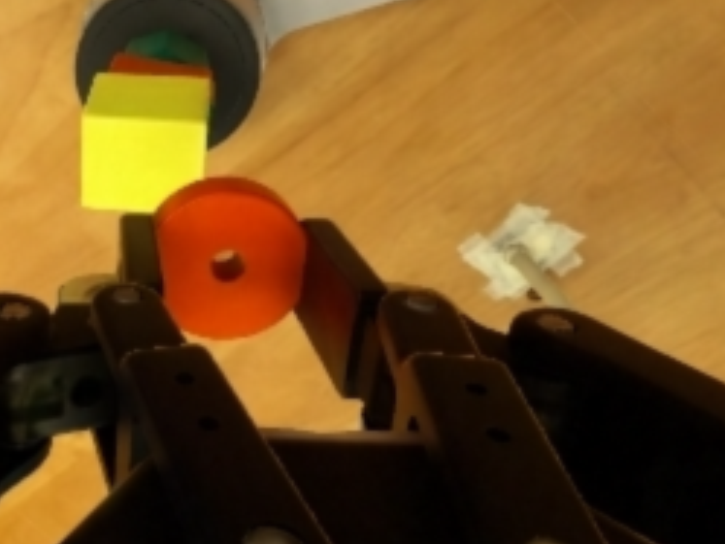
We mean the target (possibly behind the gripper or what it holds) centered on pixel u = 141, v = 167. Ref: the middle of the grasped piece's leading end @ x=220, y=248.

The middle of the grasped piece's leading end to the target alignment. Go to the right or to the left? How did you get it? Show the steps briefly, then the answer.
Leading end at x=220, y=248, target at x=141, y=167
Gap along the axis ≈ 36.7 mm
Pushed straight on, it lands at x=218, y=187
Its miss has a component of 79.1 px to the right
Scale that way ≈ 3.69 px/mm
Offset = 79.1 / 3.69 = 21.4 mm
Final answer: left
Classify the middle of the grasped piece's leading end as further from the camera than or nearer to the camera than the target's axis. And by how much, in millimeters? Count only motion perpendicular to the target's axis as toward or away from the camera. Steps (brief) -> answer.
Leading end at x=220, y=248, target at x=141, y=167
Gap along the axis ≈ 36.7 mm
Pushed straight on, it lands at x=218, y=187
Its miss has a component of 12.1 px further from the camera
Scale that way ≈ 3.38 px/mm
Offset = 12.1 / 3.38 = 3.6 mm
Final answer: further, 3.6 mm
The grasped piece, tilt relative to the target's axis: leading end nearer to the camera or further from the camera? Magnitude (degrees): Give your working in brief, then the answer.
Leading end at x=220, y=248
10 mm back along its center line: x=227, y=268
If it were straight, that would be at x=220, y=269
The difference has a component of 1.3 px nearer to the camera
At about 4.1 px/mm, that's 1.3 / 4.1 = 0.3 mm
Its rear end leans asin(0.3 / 10) = 2° that way, so its leading end points further from the camera
Final answer: further, 2 deg
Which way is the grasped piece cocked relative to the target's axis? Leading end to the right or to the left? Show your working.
Leading end at x=220, y=248
10 mm back along its center line: x=227, y=268
If it were straight, that would be at x=220, y=269
The difference has a component of 6.8 px to the right
At about 4.74 px/mm, that's 6.8 / 4.74 = 1.4 mm
Its rear end leans asin(1.4 / 10) = 8° that way, so its leading end points to the left
Final answer: left
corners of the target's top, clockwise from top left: x=80, y=115, x=208, y=122, x=200, y=217, x=80, y=208
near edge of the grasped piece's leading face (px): x=229, y=174
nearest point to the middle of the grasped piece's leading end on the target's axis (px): x=127, y=223
